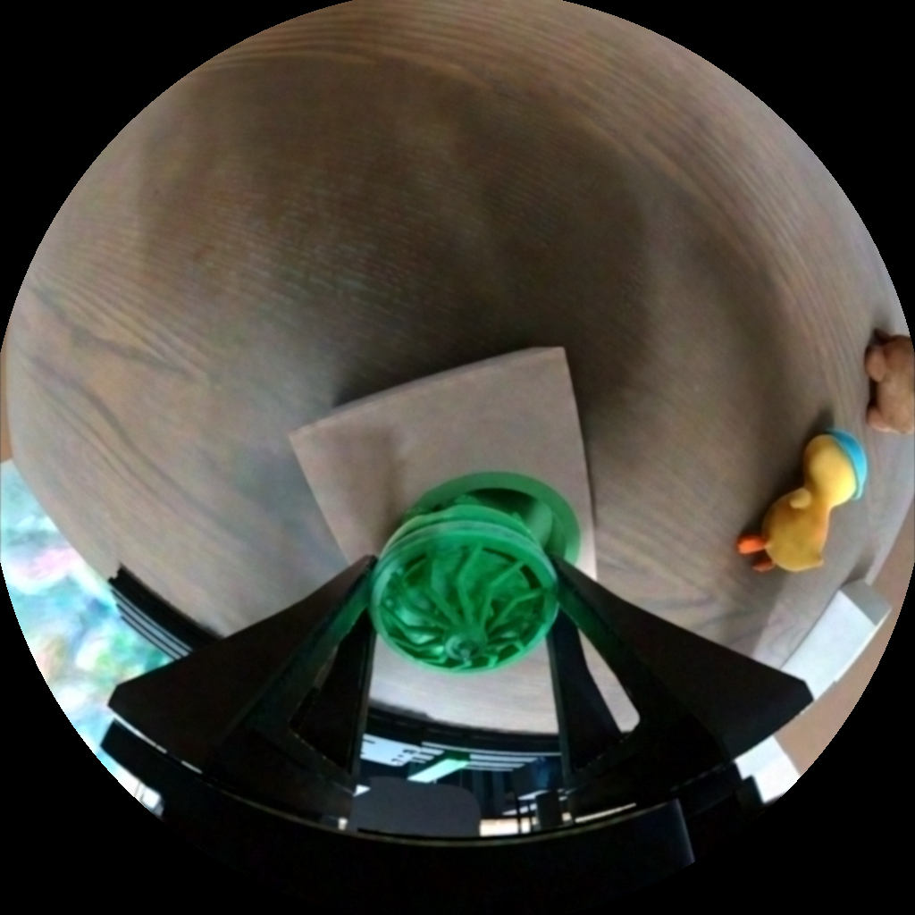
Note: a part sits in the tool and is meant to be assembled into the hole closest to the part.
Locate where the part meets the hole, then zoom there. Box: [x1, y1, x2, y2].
[230, 370, 600, 740]
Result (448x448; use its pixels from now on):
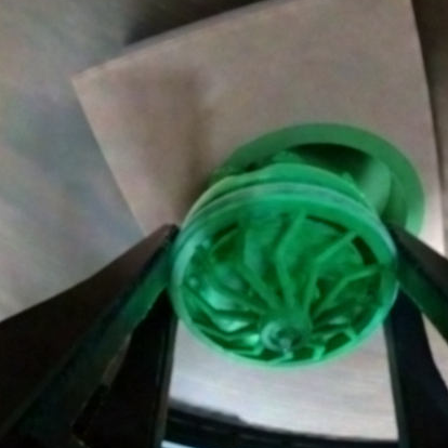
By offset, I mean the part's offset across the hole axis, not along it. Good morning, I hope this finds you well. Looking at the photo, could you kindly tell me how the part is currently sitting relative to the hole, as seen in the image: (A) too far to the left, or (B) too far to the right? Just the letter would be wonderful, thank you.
A
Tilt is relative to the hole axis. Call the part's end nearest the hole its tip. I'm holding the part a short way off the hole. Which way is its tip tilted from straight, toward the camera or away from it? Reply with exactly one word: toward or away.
away
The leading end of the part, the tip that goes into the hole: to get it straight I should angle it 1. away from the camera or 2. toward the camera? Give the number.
2
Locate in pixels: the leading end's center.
x=280, y=239
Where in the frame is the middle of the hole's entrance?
x=314, y=228
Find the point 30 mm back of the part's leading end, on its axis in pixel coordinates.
x=284, y=317
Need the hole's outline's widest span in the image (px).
190 px
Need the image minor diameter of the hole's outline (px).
150 px
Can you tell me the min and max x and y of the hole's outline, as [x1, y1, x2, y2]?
[219, 142, 406, 294]
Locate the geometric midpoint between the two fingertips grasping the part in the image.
x=282, y=244
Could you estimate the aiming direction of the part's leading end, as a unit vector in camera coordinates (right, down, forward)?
[-0.01, -0.23, 0.97]
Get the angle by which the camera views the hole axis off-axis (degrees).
37.6 degrees
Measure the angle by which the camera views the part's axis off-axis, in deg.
32.7 degrees
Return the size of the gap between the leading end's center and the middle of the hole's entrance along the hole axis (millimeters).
3.7 mm
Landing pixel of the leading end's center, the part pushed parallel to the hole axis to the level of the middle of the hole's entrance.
x=280, y=230
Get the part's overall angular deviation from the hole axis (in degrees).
6.0 degrees
